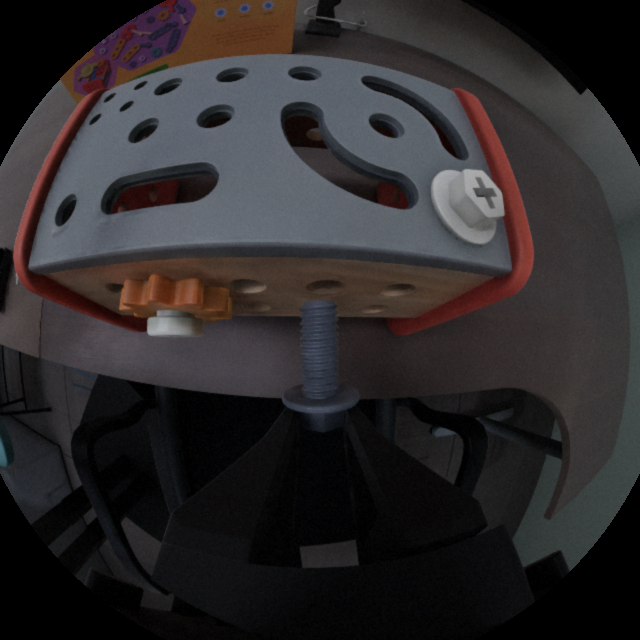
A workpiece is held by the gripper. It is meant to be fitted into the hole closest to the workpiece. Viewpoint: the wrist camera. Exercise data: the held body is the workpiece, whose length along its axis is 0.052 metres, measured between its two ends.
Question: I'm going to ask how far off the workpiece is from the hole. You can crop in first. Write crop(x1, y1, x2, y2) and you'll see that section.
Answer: crop(190, 220, 440, 470)
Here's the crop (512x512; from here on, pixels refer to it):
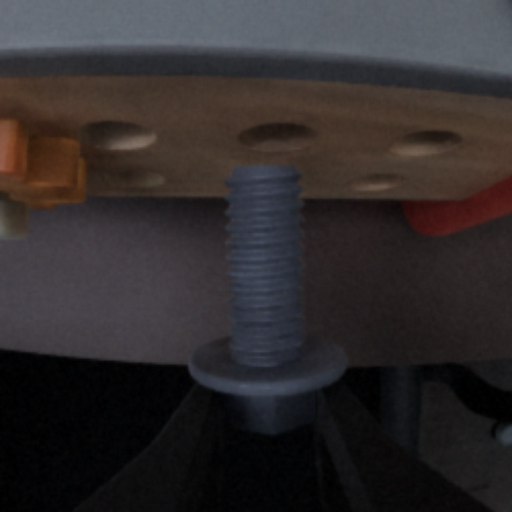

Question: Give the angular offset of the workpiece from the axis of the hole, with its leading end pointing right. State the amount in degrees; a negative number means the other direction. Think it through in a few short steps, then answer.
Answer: Leading end at [265, 166]
50 mm back along its center line: [270, 404]
If it were straight, that would be at [272, 423]
The difference has a component of 1.9 px left
At about 4.99 px/mm, that's 1.9 / 4.99 = 0.4 mm
Its rear end leans asin(0.4 / 50) = 0° that way
So: 0

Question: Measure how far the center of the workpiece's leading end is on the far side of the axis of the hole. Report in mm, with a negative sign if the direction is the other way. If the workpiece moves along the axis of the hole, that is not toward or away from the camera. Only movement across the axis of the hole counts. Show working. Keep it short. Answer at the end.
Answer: Leading end at [265, 166], hole at [277, 137]
Gap along the axis ≈ 8.4 mm
Pushed straight in, it lands at [265, 127]
Its miss has a component of 10.9 px to the near side
Scale that way ≈ 1.72 px/mm
Offset = 10.9 / 1.72 = 6.3 mm
So: -6.3

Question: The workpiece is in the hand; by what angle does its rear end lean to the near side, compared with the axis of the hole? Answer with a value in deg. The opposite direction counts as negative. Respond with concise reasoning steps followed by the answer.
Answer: If it were straight, the workpiece would be seen about 73° from end-on
It's seen about 87° from end-on
Its rear end leans 87 - 73 = 14° to the far side, so its leading end points to the near side
So: -14

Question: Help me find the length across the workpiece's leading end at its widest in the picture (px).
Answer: 72 px

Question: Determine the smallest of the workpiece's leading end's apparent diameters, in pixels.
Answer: 3 px

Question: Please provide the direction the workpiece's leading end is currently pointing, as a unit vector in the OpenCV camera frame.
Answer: [-0.02, -1.00, -0.03]

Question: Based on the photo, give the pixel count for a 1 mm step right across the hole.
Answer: 4.6
